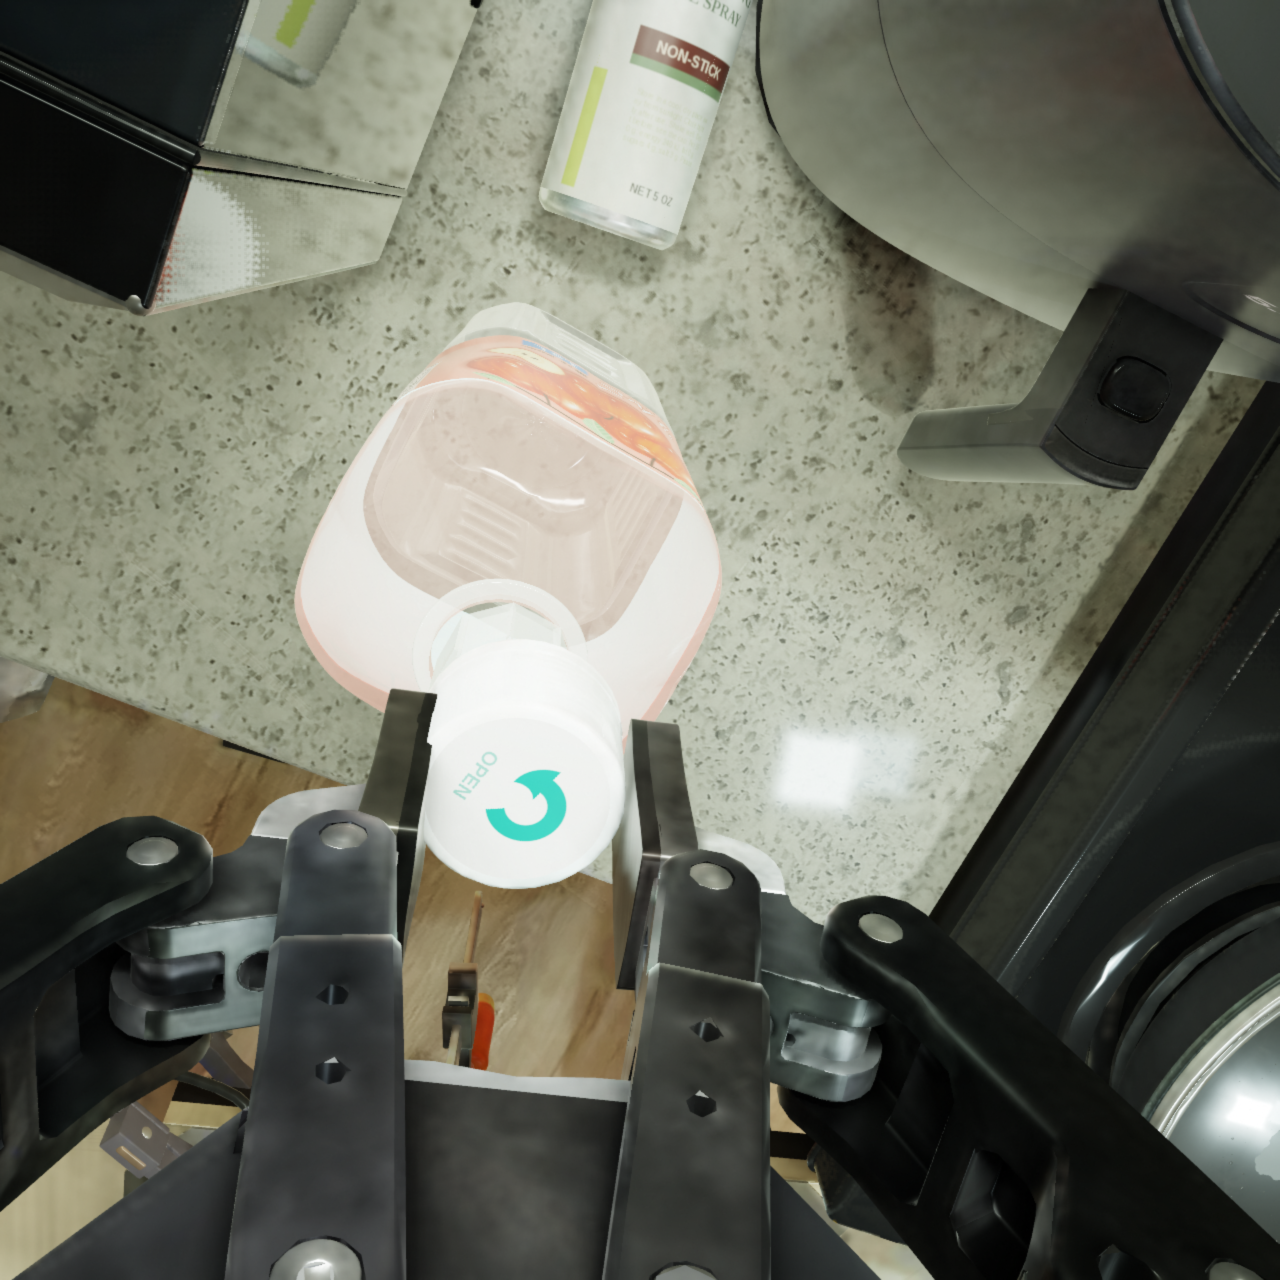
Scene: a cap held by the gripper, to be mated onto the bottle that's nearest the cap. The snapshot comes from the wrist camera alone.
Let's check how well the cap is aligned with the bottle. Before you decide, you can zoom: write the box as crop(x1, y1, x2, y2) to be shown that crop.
crop(390, 590, 730, 930)
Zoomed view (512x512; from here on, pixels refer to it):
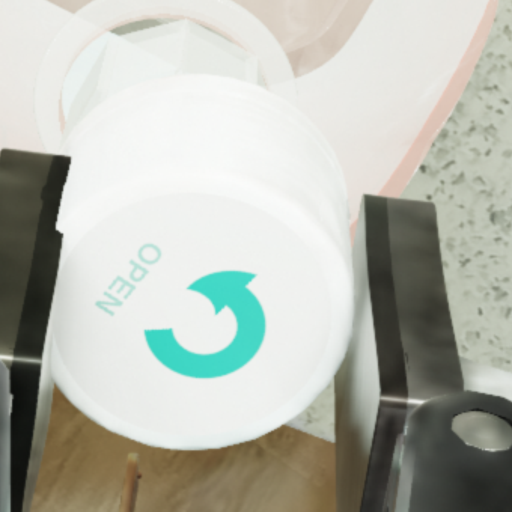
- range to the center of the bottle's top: 19.9 cm
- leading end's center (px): [198, 208]
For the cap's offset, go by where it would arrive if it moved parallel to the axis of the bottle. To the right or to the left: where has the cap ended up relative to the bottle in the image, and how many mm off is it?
To the right, 4 mm
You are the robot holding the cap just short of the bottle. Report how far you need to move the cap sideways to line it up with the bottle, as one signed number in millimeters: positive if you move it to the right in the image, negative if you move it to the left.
-4 mm
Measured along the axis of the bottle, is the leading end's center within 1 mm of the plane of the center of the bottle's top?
no
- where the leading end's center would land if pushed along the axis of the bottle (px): [203, 144]
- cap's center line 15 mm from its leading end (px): [193, 275]
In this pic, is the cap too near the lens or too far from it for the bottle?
Too near
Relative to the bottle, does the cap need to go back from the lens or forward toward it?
Back from the lens, 4 mm.
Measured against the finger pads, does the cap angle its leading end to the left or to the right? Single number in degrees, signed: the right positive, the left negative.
0
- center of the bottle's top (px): [169, 173]
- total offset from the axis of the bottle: 5 mm
